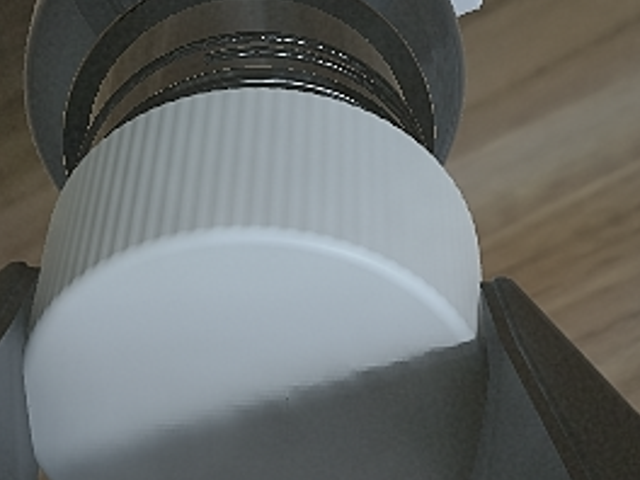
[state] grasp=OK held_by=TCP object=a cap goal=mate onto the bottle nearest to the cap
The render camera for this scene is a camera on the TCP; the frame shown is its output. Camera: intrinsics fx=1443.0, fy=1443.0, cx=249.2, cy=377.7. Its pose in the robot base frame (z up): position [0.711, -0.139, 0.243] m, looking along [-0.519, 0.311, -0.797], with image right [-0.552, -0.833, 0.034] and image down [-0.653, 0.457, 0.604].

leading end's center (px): (261, 271)
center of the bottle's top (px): (256, 244)
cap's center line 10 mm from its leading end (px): (257, 349)
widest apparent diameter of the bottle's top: 372 px
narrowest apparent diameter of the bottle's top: 318 px
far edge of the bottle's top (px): (267, 392)
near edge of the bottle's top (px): (243, 71)
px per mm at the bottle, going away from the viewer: 9.5
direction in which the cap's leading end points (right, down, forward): [0.04, -0.69, 0.72]
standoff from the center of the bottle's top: 5 mm
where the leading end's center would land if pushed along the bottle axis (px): (259, 243)
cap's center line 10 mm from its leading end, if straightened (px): (266, 339)

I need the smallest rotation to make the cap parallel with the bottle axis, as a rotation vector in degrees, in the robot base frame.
[7, 3, 0]

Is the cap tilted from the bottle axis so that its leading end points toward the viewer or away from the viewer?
toward

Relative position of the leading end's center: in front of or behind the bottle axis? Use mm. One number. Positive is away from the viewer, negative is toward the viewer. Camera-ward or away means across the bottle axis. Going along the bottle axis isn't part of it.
0

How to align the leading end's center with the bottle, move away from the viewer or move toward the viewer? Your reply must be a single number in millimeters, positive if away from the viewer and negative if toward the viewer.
0

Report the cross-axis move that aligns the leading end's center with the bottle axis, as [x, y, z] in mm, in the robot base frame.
[0.1, 0.3, 0.0]

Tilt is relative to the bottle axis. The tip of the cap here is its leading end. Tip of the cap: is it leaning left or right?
Right.
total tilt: 8 degrees
